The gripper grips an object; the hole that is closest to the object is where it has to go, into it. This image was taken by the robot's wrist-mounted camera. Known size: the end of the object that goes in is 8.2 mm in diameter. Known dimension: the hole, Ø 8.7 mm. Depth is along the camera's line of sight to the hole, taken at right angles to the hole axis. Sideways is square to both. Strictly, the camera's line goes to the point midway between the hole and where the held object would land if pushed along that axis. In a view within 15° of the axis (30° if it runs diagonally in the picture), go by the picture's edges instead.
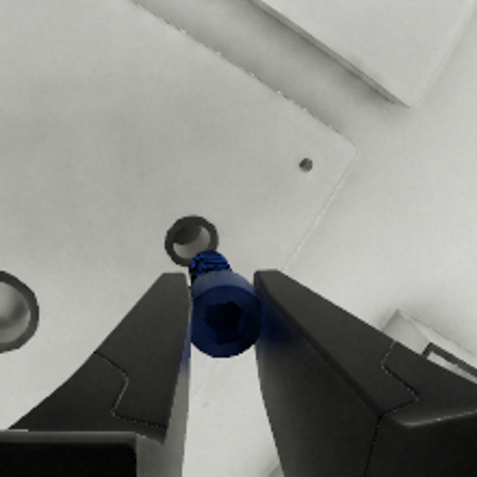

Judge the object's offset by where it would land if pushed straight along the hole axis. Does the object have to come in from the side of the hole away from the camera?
No
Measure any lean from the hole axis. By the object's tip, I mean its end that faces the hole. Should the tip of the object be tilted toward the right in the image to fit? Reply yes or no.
no
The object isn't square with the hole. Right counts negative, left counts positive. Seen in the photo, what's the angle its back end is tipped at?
4°
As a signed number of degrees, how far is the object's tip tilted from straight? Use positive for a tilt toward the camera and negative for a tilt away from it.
-9°
